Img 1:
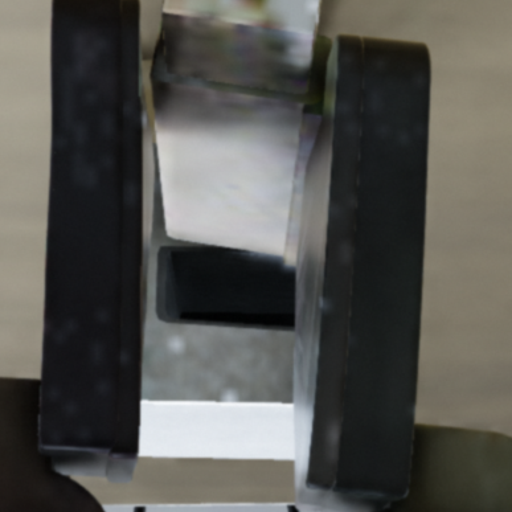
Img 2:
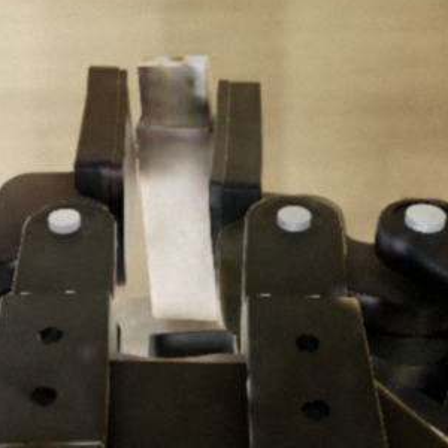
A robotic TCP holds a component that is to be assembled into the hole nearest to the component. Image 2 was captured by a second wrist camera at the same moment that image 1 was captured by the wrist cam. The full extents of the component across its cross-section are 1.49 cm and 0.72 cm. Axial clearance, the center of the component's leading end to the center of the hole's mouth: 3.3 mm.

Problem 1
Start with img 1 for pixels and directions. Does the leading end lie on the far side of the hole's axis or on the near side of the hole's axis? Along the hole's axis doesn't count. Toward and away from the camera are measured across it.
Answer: far side
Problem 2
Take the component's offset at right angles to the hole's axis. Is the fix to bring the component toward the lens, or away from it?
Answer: Toward the lens, 6 mm.
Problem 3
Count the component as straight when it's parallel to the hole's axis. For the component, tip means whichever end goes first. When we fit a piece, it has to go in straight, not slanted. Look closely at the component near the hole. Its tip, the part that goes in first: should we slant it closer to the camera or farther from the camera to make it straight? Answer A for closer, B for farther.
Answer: B
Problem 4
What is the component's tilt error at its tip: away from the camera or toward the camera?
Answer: The tip is off by 2° toward the camera.
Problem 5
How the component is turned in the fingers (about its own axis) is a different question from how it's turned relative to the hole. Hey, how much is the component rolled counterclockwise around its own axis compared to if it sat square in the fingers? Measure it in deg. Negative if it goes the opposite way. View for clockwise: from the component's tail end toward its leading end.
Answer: -8
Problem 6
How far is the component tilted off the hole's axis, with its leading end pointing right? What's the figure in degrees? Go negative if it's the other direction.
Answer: -1
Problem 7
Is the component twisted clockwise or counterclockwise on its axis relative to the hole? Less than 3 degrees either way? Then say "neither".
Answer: clockwise
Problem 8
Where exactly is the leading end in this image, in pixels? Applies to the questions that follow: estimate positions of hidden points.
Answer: (237, 225)
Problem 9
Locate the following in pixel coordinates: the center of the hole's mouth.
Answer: (239, 288)
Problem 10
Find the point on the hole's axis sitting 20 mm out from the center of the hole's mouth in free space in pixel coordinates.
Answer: (236, 237)
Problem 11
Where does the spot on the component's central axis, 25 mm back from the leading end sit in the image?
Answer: (239, 139)
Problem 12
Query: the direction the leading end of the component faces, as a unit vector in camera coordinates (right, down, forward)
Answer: [0.02, 0.32, 0.95]
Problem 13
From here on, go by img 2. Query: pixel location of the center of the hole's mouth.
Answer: (195, 347)
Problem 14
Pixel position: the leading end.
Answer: (192, 313)
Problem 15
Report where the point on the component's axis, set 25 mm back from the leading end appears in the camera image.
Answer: (184, 204)
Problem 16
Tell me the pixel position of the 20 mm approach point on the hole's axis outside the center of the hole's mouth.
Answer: (186, 263)
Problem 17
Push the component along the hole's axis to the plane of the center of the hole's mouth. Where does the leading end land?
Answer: (193, 326)
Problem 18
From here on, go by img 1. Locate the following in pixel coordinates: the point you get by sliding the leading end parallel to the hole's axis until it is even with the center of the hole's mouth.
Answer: (237, 234)
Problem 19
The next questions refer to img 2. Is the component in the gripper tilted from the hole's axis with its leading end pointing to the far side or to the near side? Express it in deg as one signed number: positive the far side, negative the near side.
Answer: -2
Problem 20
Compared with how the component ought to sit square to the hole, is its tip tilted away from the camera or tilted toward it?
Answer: Toward it
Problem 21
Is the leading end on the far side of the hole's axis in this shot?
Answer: yes
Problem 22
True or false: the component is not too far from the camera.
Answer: False
